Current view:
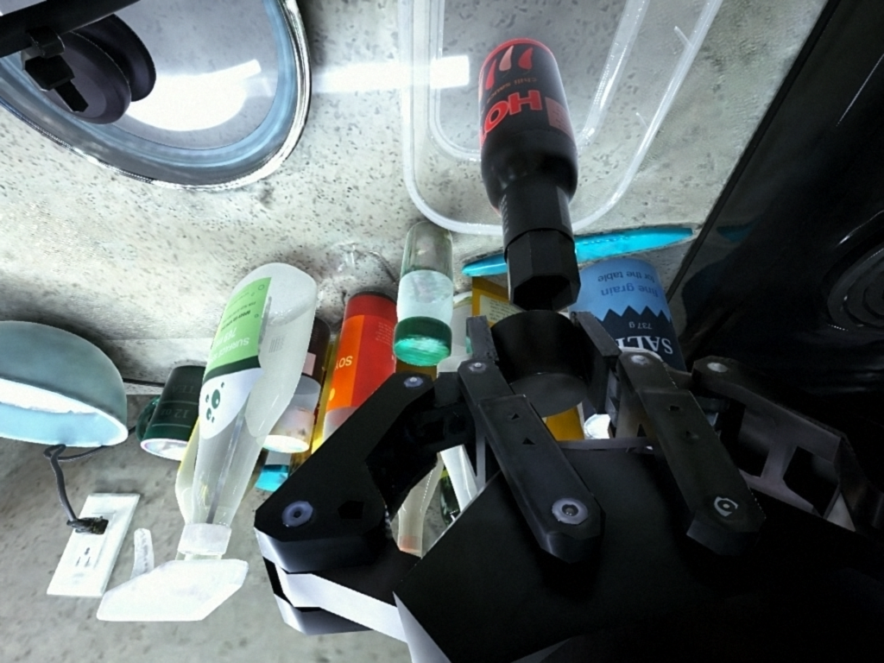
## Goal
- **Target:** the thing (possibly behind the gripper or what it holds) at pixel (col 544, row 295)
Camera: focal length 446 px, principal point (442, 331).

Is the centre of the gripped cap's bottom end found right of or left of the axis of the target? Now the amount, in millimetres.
Left, 8 mm

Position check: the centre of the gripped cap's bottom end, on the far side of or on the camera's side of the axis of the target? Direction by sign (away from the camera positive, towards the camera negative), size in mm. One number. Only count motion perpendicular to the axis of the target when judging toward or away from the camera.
-2

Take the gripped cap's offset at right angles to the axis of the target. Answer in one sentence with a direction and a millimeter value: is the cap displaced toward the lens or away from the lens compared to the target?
It is displaced 2 mm toward the lens.

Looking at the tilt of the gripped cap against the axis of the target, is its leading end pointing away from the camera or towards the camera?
Away

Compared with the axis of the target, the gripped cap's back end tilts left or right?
Right

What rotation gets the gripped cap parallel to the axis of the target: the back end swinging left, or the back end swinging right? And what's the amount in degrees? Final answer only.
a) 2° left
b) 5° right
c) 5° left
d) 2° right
c
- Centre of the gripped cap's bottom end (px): (527, 338)
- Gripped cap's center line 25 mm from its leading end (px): (539, 397)
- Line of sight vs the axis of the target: 54°
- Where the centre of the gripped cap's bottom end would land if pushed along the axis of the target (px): (523, 294)
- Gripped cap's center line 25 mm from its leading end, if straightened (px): (533, 400)
